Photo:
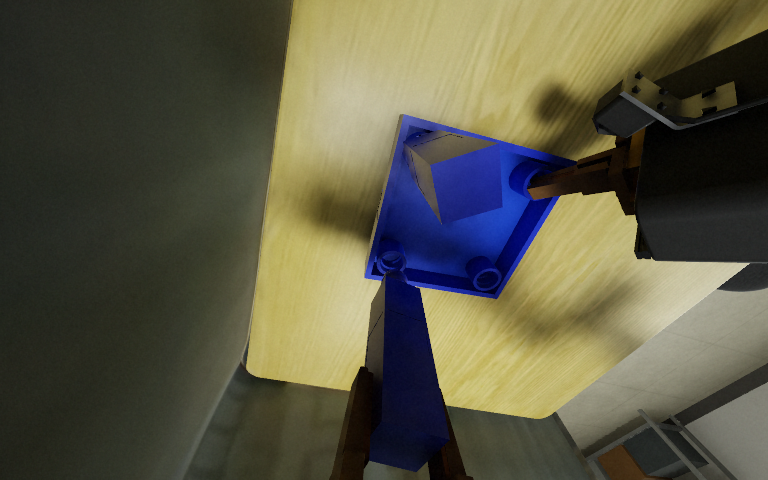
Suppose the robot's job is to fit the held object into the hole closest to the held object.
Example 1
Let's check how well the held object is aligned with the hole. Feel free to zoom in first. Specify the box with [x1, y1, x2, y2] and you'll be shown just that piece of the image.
[330, 210, 510, 390]
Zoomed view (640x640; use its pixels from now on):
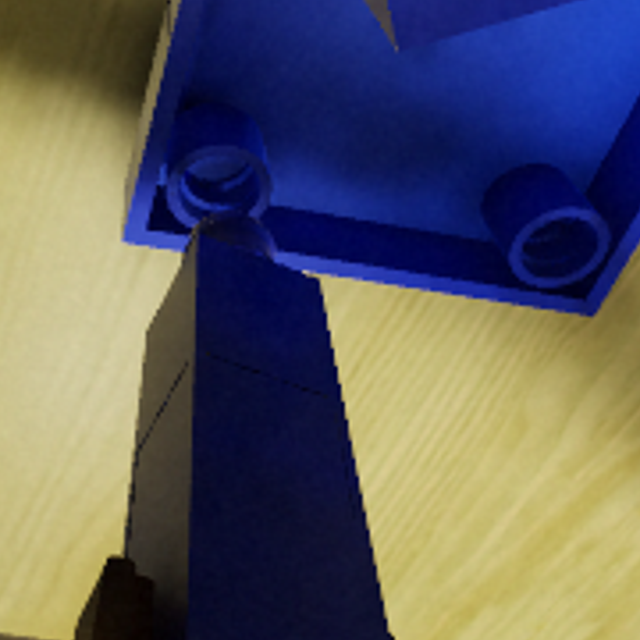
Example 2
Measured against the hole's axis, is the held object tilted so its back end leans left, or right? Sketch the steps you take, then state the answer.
Leading end at [229, 242]
50 mm back along its center line: [234, 387]
If it were straight, that would be at [250, 400]
The difference has a component of 14.6 px left
At about 5.06 px/mm, that's 14.6 / 5.06 = 2.9 mm
Its back end leans asin(2.9 / 50) = 3° that way, so its leading end points right
Answer: Left
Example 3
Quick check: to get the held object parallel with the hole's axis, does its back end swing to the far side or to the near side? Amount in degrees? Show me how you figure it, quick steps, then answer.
If it were straight, the held object would be seen about 38° from end-on
It's seen about 34° from end-on
Its back end leans 38 - 34 = 4° to the near side, so its leading end points to the far side
Answer: 4° to the far side
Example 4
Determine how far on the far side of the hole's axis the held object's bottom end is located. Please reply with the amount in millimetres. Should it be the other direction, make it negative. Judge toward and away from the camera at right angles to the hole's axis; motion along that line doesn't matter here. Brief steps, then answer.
Leading end at [229, 242], hole at [219, 190]
Gap along the axis ≈ 34.8 mm
Pushed straight in, it lands at [218, 167]
Its miss has a component of 22.8 px to the near side
Scale that way ≈ 2.85 px/mm
Offset = 22.8 / 2.85 = 8.0 mm
Answer: -8.0
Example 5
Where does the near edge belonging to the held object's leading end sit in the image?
[224, 208]
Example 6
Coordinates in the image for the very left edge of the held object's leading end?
[188, 246]
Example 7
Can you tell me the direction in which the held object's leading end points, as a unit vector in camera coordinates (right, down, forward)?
[0.02, -0.42, 0.91]
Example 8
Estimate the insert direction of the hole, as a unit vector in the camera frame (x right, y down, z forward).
[-0.05, -0.48, 0.88]
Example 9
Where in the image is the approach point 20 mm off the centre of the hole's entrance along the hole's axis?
[224, 232]
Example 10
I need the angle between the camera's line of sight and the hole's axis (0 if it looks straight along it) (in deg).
35
